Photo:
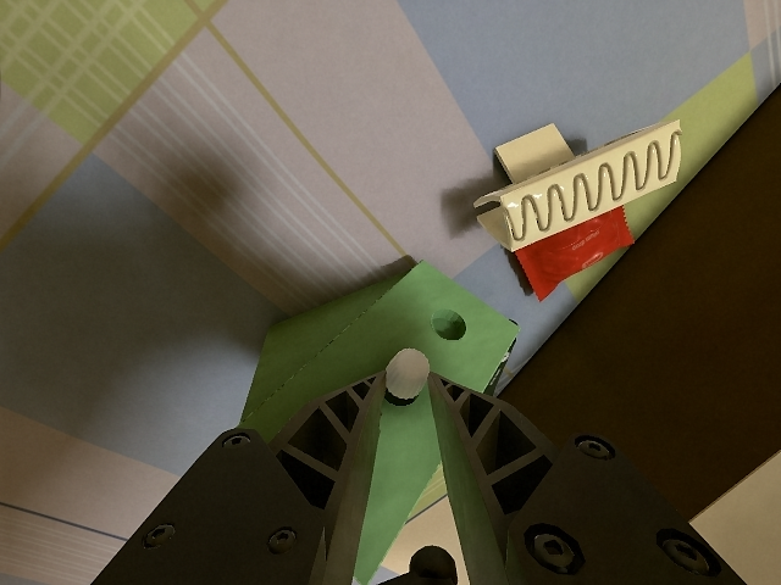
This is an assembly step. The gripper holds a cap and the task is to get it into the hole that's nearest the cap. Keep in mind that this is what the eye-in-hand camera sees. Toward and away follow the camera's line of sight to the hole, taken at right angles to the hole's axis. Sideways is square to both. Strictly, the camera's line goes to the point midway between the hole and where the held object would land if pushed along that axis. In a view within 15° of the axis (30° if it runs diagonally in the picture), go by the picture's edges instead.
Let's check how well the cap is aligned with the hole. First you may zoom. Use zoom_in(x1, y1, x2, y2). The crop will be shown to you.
zoom_in(320, 330, 450, 460)
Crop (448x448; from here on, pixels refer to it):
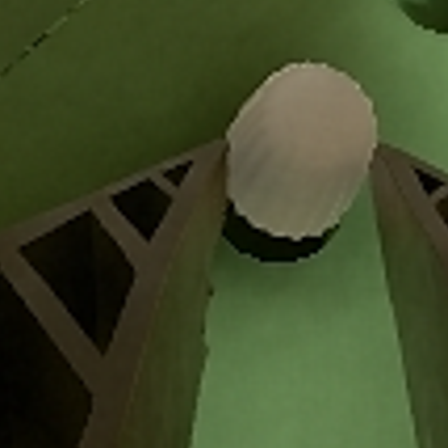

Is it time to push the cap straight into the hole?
Not yet. Move the cap 1.7 mm further from the camera. Then slide it straight in.

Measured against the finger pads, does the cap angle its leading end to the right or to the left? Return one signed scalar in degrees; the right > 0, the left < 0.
-13.5
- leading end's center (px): (288, 168)
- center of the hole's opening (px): (274, 186)
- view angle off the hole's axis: 25.1 degrees
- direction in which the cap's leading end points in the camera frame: [-0.20, 0.61, 0.77]
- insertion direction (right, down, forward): [-0.20, 0.60, 0.78]
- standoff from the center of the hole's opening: 9.5 mm
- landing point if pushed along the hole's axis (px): (269, 200)
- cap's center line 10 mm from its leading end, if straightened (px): (311, 130)
